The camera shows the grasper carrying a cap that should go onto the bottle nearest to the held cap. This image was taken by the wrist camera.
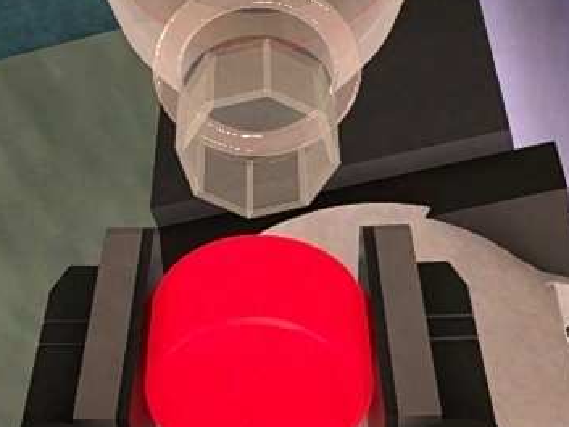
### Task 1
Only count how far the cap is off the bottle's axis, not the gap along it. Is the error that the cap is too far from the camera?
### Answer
Yes
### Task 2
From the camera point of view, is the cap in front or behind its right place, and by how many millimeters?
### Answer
Behind, 9.3 mm
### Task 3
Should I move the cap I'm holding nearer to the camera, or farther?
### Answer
I should move it nearer.
